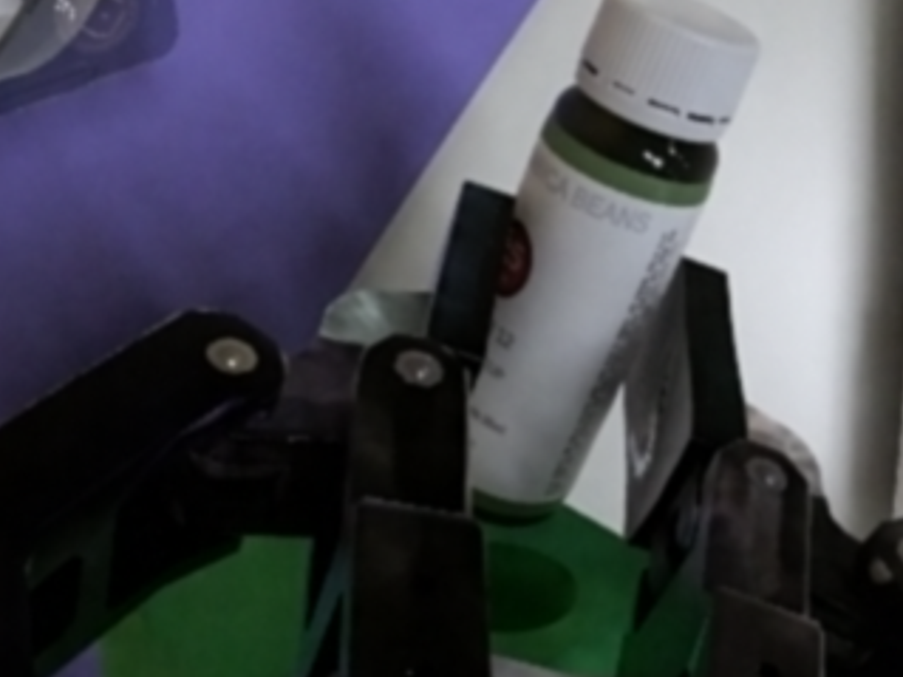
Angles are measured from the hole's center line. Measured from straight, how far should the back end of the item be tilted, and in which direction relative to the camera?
9°, away from the camera
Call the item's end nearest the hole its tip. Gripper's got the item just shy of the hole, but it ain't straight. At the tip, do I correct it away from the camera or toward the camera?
Toward
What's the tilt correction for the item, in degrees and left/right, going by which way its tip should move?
15° right
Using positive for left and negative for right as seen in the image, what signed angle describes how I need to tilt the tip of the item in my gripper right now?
-15°
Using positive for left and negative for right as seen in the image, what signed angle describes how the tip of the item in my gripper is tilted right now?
15°
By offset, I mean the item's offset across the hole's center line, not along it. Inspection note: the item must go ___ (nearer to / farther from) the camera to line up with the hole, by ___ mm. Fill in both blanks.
Nearer to, 11 mm
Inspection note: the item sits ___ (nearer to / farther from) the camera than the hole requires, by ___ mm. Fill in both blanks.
Farther from, 11 mm
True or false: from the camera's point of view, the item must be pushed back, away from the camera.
False
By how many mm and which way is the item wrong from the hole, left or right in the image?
2 mm left
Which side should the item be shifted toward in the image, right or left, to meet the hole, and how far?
Right, 2 mm
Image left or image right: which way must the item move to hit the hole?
Image right
